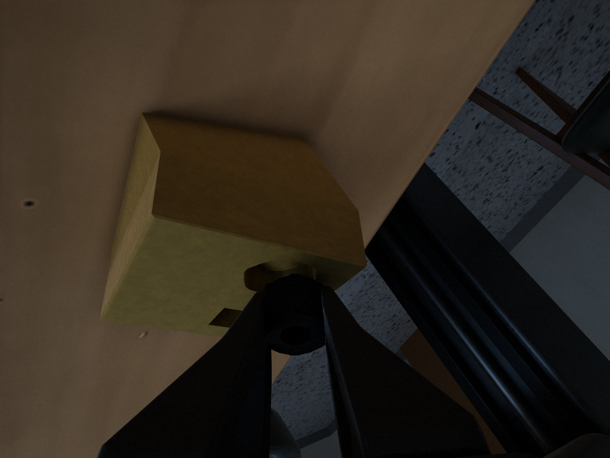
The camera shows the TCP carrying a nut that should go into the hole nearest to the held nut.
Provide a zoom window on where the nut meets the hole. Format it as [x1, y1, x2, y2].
[230, 220, 420, 410]
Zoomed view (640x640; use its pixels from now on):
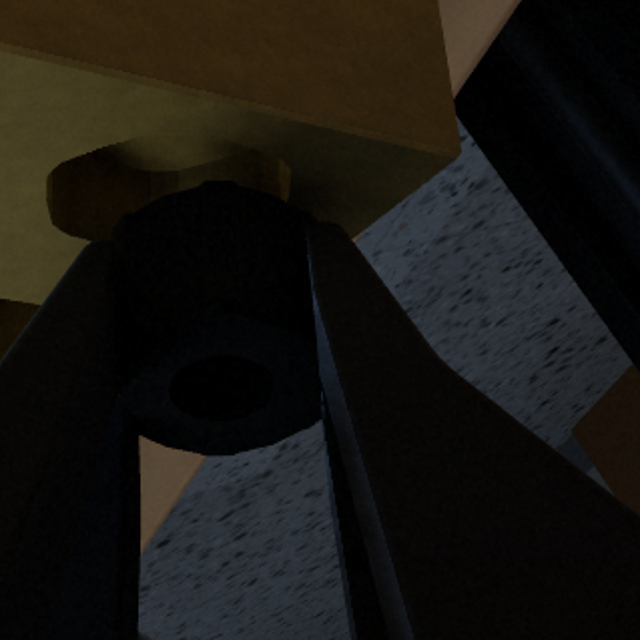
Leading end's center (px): (215, 252)
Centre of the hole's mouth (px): (168, 196)
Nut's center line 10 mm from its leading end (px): (219, 336)
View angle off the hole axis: 62°
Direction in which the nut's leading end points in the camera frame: [-0.05, -0.65, 0.76]
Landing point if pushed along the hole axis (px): (213, 210)
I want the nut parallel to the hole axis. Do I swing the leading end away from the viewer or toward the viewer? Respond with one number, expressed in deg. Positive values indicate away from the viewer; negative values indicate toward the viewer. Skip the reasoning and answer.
-16
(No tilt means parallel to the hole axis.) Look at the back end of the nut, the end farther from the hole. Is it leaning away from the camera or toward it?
Toward it
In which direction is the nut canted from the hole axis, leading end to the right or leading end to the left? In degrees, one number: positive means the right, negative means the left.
1
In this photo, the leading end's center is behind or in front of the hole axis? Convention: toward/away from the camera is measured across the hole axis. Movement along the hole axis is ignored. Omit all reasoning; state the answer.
Behind
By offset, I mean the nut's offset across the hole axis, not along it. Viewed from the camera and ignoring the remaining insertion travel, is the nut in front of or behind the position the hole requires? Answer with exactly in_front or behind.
behind
